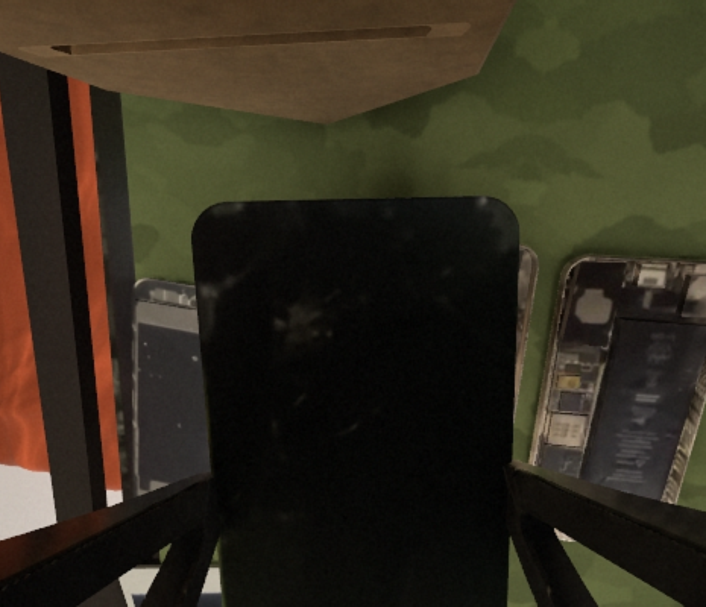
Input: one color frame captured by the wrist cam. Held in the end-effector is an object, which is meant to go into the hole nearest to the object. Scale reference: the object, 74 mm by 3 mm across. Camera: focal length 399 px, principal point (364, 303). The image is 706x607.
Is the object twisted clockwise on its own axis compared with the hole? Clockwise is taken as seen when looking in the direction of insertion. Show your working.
Across its leading end, its midline runs from (207, 202) to (502, 195)
Matched to the hole, that would run from (215, 203) to (507, 193)
So it's rolled about 7° clockwise
Answer: yes
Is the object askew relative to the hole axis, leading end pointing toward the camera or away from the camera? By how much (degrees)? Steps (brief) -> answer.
Leading end at (355, 198)
50 mm back along its center line: (360, 410)
If it were straight, that would be at (357, 401)
The difference has a component of 11.0 px toward the camera
At about 2.05 px/mm, that's 11.0 / 2.05 = 5.4 mm
Its rear end leans asin(5.4 / 50) = 6° that way, so its leading end points away from the camera
Answer: 6° away
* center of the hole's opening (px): (234, 41)
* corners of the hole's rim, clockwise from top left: (46, 46), (430, 25), (429, 36), (67, 55)
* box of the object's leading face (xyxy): [206, 195, 502, 202]
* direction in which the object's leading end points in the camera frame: [-0.02, -0.99, -0.15]
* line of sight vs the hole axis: 72°
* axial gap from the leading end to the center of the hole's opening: 29.8 mm
